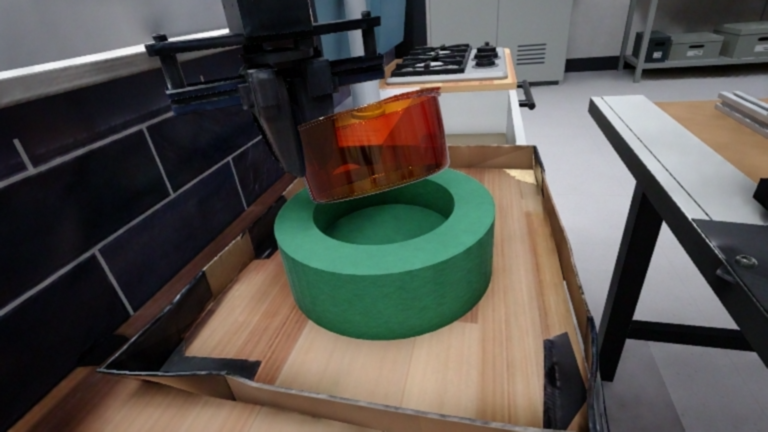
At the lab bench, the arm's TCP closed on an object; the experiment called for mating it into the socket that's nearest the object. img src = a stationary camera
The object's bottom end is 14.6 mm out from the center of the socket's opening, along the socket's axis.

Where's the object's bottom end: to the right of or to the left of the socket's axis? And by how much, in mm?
Right, 0.3 mm
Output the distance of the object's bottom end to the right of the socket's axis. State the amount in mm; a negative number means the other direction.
0.3
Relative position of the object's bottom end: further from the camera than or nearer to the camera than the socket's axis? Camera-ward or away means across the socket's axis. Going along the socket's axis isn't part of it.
Nearer
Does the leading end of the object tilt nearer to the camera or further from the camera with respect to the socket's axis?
Nearer
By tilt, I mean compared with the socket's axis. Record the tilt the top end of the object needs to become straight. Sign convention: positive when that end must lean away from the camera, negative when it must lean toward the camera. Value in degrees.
-20°
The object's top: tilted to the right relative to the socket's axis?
No
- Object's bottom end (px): (381, 184)
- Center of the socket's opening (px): (383, 204)
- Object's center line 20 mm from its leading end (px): (371, 148)
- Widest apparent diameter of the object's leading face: 141 px
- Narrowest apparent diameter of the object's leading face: 14 px
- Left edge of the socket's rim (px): (312, 212)
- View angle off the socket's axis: 62°
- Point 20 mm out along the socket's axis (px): (379, 173)
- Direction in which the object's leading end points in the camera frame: [0.26, 0.95, 0.18]
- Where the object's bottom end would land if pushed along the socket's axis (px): (383, 206)
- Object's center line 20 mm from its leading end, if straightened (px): (377, 149)
